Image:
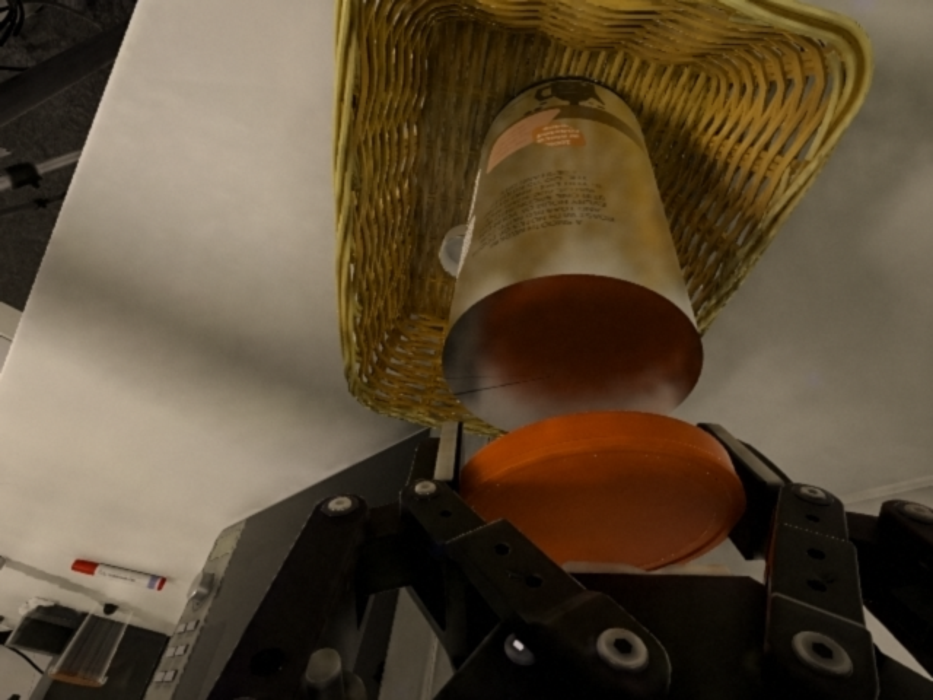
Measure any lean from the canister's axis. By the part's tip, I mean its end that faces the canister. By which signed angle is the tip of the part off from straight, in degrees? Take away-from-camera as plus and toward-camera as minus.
+2.6°

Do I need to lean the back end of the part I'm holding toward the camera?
No.

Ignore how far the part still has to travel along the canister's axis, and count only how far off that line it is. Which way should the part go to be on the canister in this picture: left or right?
left

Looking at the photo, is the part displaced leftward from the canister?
No

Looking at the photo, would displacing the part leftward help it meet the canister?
Yes

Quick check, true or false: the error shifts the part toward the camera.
False

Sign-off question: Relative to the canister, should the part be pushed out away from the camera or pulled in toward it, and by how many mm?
In toward the camera, 23 mm

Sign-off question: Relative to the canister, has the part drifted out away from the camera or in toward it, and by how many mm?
Out away from the camera, 23 mm

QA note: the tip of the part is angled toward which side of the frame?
Left

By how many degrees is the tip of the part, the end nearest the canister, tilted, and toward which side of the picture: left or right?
6.8° to the left

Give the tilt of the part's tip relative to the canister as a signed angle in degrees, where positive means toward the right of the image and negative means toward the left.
-6.8°
